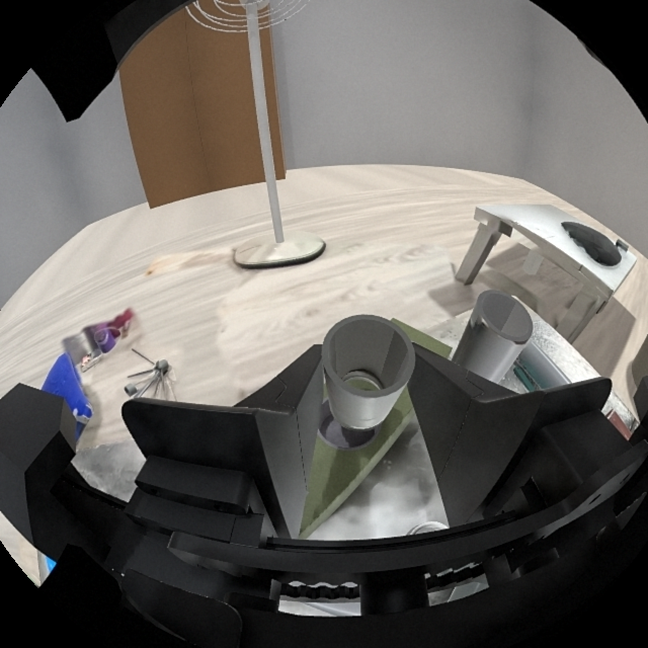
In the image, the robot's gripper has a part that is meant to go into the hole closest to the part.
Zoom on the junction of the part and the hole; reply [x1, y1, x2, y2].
[260, 260, 510, 510]
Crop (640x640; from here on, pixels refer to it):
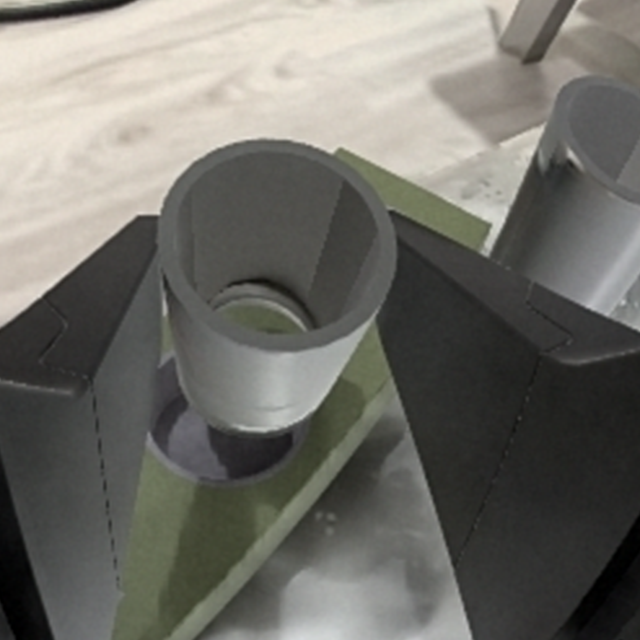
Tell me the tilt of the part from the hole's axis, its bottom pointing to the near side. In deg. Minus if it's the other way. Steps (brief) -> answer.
If it were straight, the part would be seen about 30° from end-on
It's seen about 17° from end-on
Its back end leans 30 - 17 = 13° to the near side, so its bottom points to the far side
Answer: -13
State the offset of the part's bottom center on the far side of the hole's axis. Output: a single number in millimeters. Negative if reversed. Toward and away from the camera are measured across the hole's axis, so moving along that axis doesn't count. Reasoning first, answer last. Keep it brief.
Bottom at [253, 365], hole at [223, 407]
Gap along the axis ≈ 7.7 mm
Pushed straight in, it lands at [251, 381]
Its miss has a component of 27.0 px to the far side
Scale that way ≈ 3.84 px/mm
Offset = 27.0 / 3.84 = 7.0 mm
Answer: 7.0
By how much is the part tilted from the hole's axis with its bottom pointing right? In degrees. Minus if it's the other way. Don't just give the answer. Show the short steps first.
Bottom at [253, 365]
50 mm back along its center line: [271, 273]
If it were straight, that would be at [264, 211]
The difference has a component of 7.3 px right
At about 6.24 px/mm, that's 7.3 / 6.24 = 1.2 mm
Its back end leans asin(1.2 / 50) = 1° that way, so its bottom points left
Answer: -1
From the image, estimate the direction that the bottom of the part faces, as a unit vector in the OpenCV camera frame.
[0.06, 0.55, 0.83]
